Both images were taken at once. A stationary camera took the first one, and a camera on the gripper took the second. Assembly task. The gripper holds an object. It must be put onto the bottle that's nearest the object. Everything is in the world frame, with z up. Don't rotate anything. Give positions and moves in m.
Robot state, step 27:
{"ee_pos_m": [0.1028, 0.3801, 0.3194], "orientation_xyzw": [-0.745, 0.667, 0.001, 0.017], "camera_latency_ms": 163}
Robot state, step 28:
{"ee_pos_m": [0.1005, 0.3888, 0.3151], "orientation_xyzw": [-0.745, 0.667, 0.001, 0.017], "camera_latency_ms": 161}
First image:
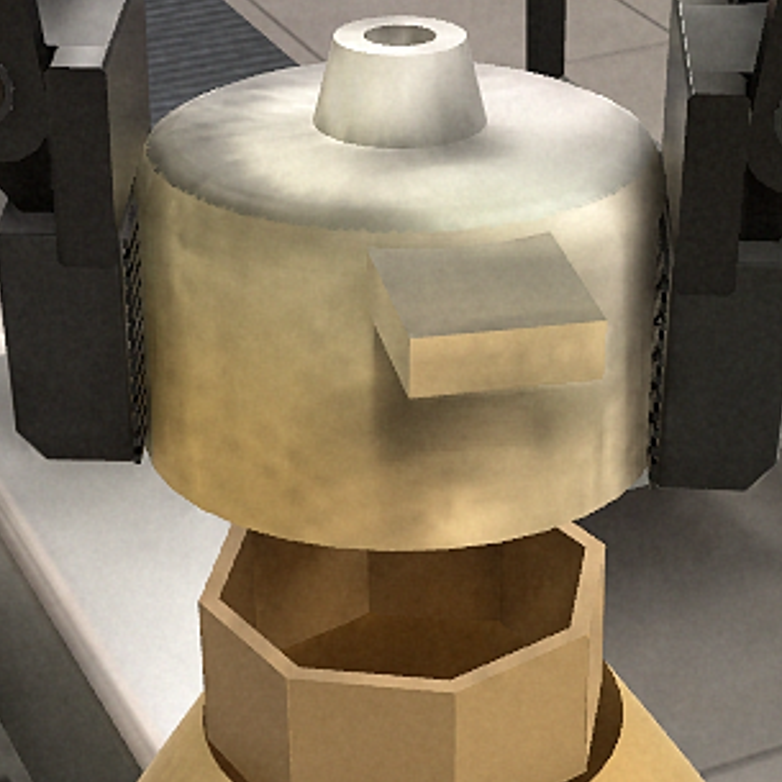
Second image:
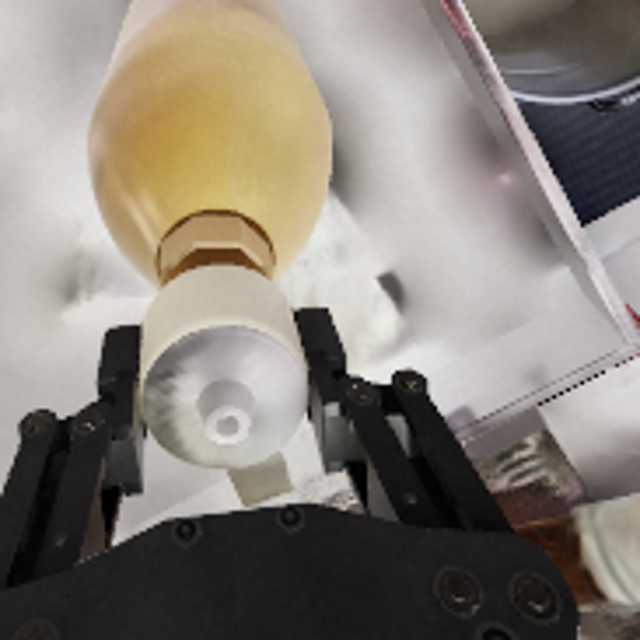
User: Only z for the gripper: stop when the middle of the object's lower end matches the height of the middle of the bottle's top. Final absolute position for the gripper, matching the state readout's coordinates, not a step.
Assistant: [0.1005, 0.3888, 0.3026]
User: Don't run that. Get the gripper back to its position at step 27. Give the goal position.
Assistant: [0.1028, 0.3801, 0.3194]
